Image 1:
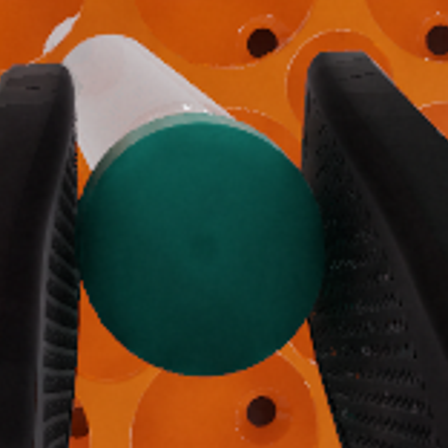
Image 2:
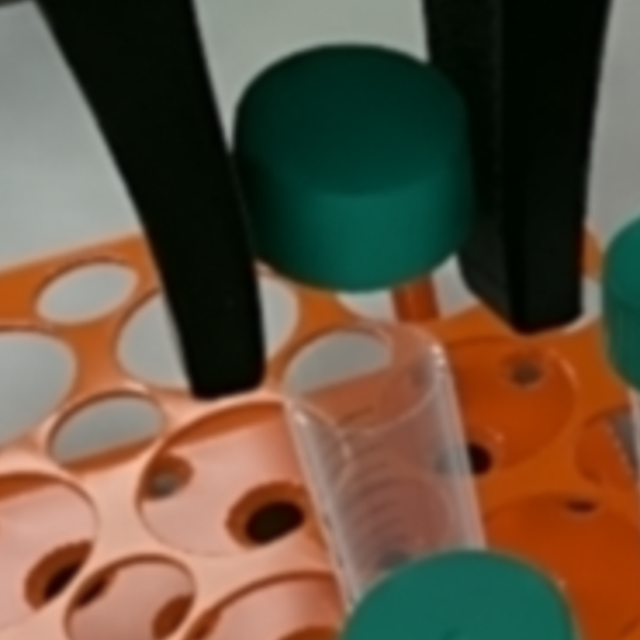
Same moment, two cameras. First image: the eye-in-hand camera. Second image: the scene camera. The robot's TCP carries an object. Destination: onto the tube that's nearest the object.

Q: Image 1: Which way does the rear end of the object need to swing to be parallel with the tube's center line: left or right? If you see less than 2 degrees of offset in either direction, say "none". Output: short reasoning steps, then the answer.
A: Leading end at [195, 235]
10 mm back along its center line: [202, 247]
If it were straight, that would be at [219, 270]
The difference has a component of 16.4 px left
At about 12.22 px/mm, that's 16.4 / 12.22 = 1.3 mm
Its rear end leans asin(1.3 / 10) = 7° that way, so its leading end points right
Answer: Right

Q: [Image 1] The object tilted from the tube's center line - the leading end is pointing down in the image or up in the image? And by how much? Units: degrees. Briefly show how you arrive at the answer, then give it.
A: Leading end at [195, 235]
10 mm back along its center line: [202, 247]
If it were straight, that would be at [219, 270]
The difference has a component of 22.9 px up in the image
At about 12.36 px/mm, that's 22.9 / 12.36 = 1.9 mm
Its rear end leans asin(1.9 / 10) = 11° that way, so its leading end points down in the image
Answer: Down, 11 degrees
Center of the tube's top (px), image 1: [184, 180]
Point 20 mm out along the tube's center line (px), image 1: [226, 234]
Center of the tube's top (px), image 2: [364, 376]
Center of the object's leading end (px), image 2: [354, 207]
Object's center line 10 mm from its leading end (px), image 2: [352, 125]
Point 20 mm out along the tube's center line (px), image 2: [323, 216]
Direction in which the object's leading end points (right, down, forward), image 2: [-0.12, 0.66, 0.74]
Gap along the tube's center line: 20.2 mm
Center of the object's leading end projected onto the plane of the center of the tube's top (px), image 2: [393, 368]
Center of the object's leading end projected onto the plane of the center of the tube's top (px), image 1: [157, 180]

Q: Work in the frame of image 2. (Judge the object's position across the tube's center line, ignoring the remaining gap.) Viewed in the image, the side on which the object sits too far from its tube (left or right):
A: Right

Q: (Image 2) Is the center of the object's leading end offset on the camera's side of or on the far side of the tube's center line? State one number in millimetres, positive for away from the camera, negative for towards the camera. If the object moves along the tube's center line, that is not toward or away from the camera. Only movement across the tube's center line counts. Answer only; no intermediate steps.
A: 0.1

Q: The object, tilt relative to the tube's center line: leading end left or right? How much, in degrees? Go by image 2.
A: Left, 8 degrees

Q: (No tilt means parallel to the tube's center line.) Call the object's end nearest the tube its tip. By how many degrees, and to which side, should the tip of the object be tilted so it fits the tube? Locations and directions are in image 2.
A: 8° to the right
